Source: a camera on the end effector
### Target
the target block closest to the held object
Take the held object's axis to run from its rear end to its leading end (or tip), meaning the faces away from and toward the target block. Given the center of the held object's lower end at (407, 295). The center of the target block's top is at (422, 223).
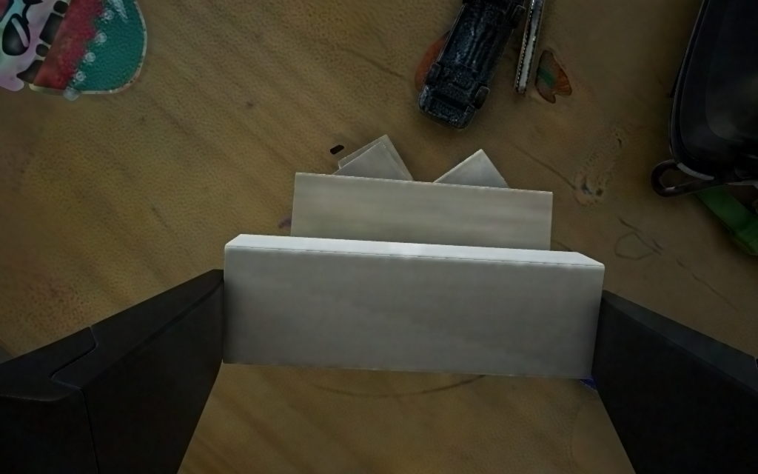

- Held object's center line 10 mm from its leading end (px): (411, 308)
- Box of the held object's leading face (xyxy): [238, 233, 577, 354]
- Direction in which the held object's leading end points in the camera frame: [-0.03, -0.16, 0.99]
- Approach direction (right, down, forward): [-0.04, 0.06, 1.00]
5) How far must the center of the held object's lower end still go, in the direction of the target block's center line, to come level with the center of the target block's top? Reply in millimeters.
Unclear from nearly end-on: about 25 to 41 mm. A side view would settle it.
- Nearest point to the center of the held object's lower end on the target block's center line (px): (439, 212)
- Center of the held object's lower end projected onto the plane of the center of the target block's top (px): (397, 290)
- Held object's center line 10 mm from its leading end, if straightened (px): (411, 298)
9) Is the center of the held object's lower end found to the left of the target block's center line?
Yes
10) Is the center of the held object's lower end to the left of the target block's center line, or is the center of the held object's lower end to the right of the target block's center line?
Left
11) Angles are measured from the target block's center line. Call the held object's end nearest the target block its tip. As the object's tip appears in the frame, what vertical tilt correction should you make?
Tip tilted down
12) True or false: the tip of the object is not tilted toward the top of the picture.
False
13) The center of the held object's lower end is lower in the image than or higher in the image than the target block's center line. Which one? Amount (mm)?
Lower, 19.0 mm
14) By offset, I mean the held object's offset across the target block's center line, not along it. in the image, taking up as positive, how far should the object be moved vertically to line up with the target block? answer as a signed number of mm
+19.0 mm
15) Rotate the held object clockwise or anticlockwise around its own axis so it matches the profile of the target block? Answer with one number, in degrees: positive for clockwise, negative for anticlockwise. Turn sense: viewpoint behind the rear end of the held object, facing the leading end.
1
